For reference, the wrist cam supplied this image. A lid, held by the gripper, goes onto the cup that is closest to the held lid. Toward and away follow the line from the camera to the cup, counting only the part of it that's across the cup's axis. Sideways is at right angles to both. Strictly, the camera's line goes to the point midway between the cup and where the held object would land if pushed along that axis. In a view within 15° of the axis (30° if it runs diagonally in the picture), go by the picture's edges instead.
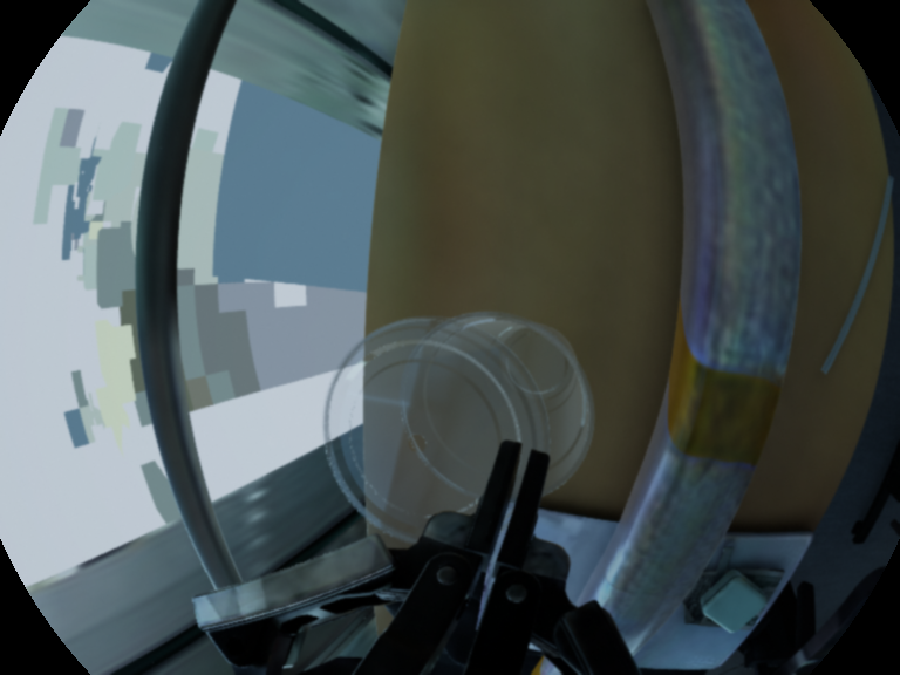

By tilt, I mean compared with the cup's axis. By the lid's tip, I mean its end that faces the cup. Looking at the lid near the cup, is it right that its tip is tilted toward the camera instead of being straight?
No
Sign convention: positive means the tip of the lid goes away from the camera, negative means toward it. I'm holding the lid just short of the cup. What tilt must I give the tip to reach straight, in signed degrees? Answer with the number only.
-13
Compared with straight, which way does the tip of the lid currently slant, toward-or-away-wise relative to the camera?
Away from the camera
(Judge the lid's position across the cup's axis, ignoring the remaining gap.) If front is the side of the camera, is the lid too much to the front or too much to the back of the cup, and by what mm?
Too much to the back, 13 mm.
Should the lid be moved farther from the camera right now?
No
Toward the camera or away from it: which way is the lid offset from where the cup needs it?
Away
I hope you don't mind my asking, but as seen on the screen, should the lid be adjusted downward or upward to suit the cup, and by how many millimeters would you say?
Downward, 11 mm
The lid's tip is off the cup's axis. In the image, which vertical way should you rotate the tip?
Up
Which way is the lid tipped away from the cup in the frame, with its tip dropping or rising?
dropping
